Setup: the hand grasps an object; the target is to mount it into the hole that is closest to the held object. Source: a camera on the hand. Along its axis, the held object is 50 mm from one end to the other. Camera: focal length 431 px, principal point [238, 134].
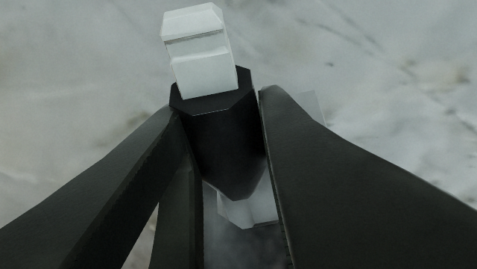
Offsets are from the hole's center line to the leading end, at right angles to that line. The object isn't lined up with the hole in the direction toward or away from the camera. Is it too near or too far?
Too far
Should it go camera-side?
Yes.
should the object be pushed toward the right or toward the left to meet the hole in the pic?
toward the right
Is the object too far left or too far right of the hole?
left
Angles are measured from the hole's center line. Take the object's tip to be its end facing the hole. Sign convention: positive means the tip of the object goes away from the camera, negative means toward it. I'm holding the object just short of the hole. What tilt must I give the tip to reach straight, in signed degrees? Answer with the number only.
3
